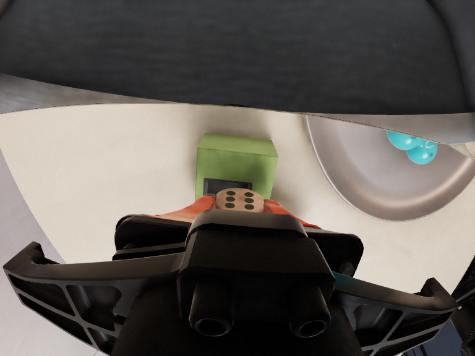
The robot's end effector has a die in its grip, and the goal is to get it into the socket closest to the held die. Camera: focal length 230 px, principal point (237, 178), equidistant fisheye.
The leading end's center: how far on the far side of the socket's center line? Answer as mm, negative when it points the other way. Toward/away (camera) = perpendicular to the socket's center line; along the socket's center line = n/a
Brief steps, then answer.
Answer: Leading end at (238, 206), socket at (226, 201)
Gap along the axis ≈ 10.6 mm
Pushed straight in, it lands at (238, 198)
Its miss has a component of 4.4 px to the near side
Scale that way ≈ 1.23 px/mm
Offset = 4.4 / 1.23 = 3.6 mm
So: -3.6
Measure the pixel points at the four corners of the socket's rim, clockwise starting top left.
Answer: (205, 179), (250, 184), (244, 221), (203, 217)
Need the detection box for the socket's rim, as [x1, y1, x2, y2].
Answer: [203, 179, 250, 221]
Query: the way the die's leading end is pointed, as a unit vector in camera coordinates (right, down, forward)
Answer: [0.02, -0.46, 0.89]
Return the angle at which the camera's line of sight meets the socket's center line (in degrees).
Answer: 33°
